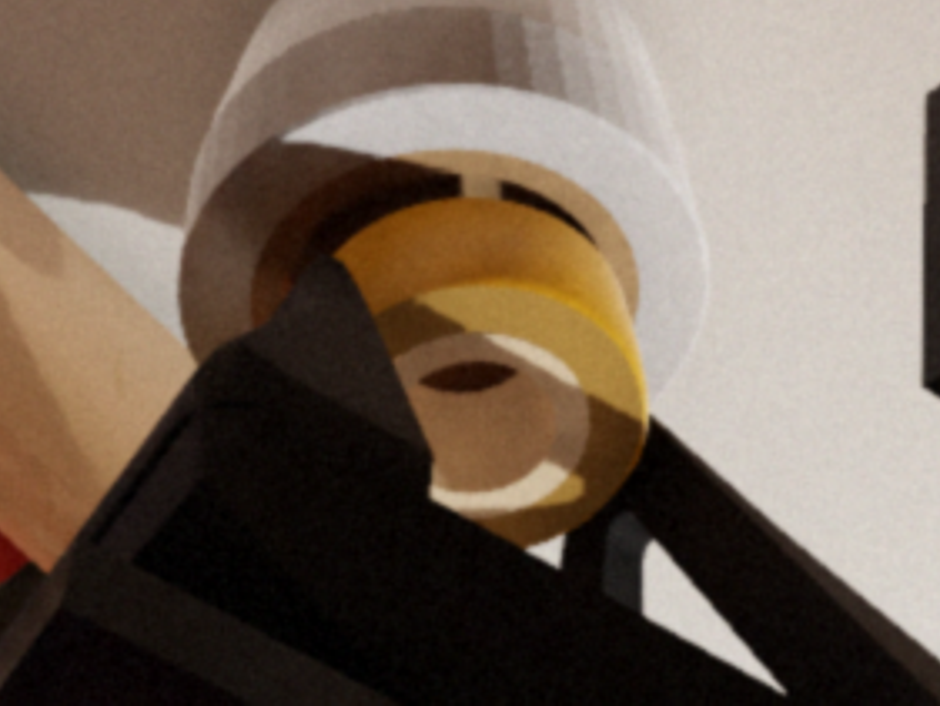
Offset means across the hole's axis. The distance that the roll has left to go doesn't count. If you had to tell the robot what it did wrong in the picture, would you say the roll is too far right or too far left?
I'd say it's too far right.
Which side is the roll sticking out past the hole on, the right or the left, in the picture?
right
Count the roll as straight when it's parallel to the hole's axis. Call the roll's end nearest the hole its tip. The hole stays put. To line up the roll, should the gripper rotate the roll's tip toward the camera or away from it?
Rotate the tip 7° toward the camera.
